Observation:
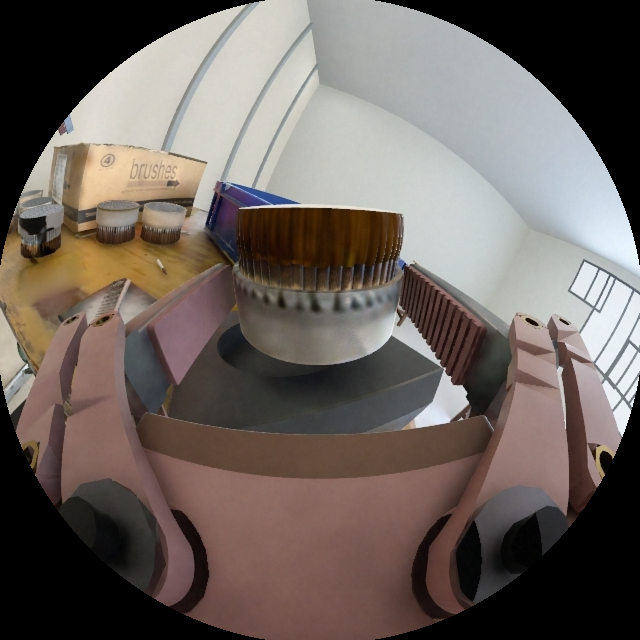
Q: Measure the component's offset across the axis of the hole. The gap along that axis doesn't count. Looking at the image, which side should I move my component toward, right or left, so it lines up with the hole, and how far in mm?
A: Left, 18.5 mm
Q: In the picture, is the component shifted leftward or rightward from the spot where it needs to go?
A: It's shifted rightward.
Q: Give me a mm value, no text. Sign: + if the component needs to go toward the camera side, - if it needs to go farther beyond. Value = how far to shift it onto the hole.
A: -13.3
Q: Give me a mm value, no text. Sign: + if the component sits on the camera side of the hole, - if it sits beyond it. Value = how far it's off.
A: 13.3
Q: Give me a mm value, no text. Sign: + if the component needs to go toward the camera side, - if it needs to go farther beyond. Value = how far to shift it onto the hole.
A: -13.3
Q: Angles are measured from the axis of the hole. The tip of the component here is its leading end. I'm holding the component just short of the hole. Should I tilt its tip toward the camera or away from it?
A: Toward the camera.
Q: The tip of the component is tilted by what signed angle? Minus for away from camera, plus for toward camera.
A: -10°
